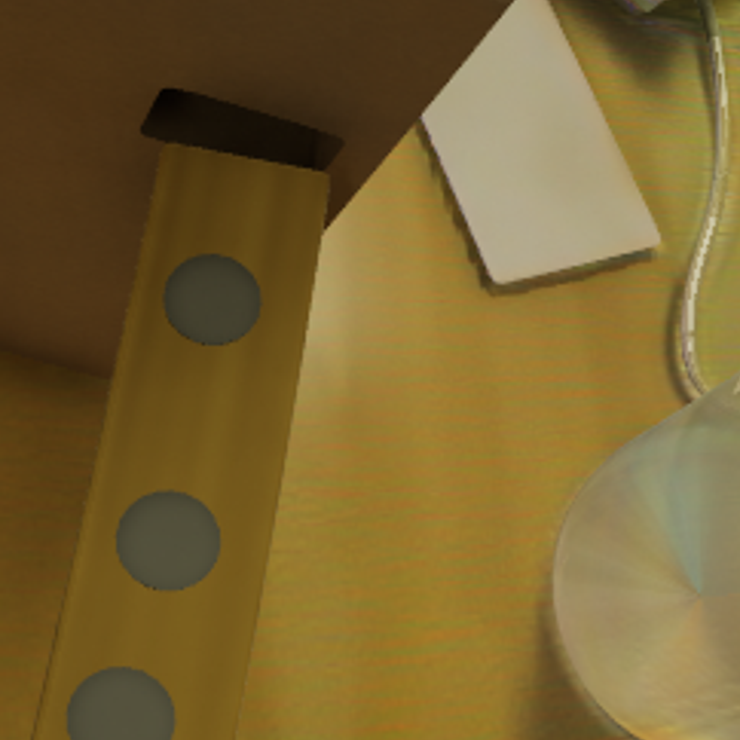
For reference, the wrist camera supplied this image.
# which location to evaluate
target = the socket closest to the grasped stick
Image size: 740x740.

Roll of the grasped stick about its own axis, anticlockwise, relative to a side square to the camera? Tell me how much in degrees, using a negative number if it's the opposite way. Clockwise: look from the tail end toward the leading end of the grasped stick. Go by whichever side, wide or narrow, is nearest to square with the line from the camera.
-2
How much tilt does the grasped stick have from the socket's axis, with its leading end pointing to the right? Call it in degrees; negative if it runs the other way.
1
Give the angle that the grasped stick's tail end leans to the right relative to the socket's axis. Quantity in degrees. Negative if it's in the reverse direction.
-1
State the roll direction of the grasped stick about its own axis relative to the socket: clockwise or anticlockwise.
Anticlockwise
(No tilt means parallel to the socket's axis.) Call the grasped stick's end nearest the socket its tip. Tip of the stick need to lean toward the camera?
No
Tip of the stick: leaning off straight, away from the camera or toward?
Toward
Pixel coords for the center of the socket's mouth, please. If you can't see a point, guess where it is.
(241, 136)
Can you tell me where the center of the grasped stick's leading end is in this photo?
(244, 170)
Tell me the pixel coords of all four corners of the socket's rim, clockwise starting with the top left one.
(164, 83), (349, 138), (313, 185), (136, 133)
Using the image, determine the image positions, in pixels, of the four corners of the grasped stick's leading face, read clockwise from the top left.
(163, 137), (332, 170), (321, 202), (158, 170)
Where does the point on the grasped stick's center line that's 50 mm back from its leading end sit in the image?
(154, 630)
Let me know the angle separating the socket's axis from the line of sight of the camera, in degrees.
57°
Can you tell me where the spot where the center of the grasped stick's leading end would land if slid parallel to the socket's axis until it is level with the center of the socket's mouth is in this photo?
(250, 130)
